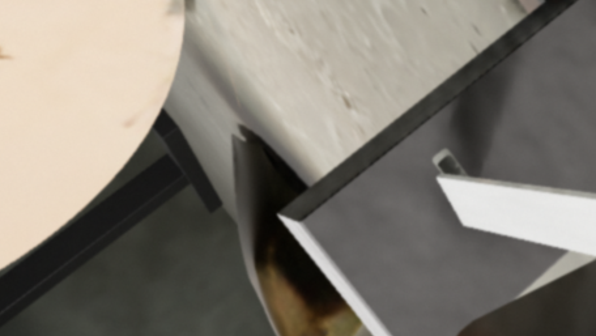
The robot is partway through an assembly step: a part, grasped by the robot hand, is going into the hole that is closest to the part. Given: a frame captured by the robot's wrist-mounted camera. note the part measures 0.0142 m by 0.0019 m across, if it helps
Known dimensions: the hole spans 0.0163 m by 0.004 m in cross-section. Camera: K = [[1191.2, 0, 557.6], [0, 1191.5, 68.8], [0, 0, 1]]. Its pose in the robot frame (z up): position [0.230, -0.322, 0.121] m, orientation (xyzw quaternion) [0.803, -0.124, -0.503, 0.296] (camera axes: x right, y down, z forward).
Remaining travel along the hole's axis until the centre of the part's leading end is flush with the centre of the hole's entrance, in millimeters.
4.2 mm
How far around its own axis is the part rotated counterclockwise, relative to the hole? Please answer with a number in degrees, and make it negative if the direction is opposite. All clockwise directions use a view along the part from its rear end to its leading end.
-7
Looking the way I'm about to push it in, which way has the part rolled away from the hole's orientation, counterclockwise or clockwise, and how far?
Clockwise, 7°.
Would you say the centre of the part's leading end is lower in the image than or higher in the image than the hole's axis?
lower
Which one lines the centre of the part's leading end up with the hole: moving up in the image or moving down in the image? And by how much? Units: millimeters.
3.9 mm up
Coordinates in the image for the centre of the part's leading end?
(452, 199)
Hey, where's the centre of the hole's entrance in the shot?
(462, 184)
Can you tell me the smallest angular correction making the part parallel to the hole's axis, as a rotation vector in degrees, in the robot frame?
[1, -3, 4]
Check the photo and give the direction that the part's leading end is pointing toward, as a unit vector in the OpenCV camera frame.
[-0.44, 0.03, 0.90]
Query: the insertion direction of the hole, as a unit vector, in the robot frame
[-0.98, -0.20, 0.00]
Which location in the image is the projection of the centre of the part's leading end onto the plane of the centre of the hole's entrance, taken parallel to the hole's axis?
(448, 198)
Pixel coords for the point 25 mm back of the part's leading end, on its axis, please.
(493, 206)
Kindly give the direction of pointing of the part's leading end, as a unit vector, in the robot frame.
[-0.99, -0.12, 0.06]
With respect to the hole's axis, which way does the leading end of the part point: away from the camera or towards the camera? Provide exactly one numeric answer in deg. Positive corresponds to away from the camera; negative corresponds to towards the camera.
-5
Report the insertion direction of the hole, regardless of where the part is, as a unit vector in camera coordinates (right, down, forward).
[-0.36, 0.06, 0.93]
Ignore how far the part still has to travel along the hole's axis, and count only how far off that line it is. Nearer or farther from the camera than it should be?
nearer
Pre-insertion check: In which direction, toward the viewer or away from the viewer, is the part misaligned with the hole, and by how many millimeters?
Toward the viewer, 3.1 mm
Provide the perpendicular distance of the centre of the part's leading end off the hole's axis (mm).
5.0
